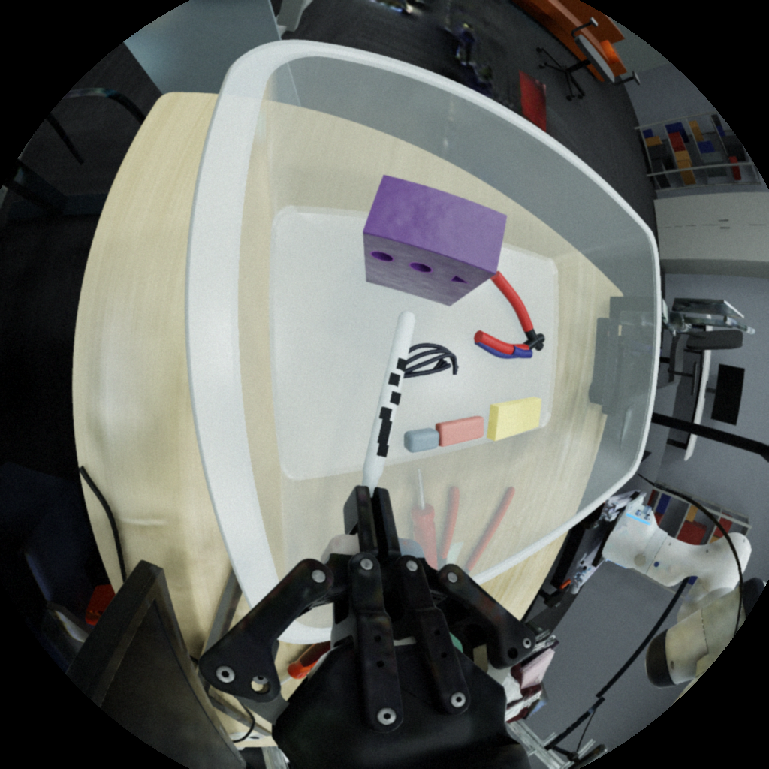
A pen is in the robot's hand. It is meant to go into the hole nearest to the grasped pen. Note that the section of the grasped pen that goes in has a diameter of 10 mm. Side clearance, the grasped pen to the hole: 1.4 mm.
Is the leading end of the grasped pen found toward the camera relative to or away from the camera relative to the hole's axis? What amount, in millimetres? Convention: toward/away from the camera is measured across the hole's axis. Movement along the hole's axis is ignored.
Away, 2 mm
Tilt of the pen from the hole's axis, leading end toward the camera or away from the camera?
Away
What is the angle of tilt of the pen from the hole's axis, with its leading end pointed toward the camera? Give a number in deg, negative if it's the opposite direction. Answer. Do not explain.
-18
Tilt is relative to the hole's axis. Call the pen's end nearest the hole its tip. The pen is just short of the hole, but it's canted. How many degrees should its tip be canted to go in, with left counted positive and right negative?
-3°
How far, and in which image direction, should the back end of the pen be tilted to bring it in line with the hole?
3° to the left
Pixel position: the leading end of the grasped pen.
(407, 314)
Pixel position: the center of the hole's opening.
(420, 267)
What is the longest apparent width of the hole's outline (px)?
22 px
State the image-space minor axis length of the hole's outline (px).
7 px
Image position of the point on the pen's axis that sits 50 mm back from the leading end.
(388, 398)
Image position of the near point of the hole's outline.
(421, 263)
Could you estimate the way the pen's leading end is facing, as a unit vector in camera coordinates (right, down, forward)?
[0.22, -0.94, 0.26]
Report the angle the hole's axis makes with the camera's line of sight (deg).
70°
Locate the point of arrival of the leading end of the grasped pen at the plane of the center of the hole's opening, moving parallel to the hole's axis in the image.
(420, 268)
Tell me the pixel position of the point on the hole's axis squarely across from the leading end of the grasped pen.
(407, 314)
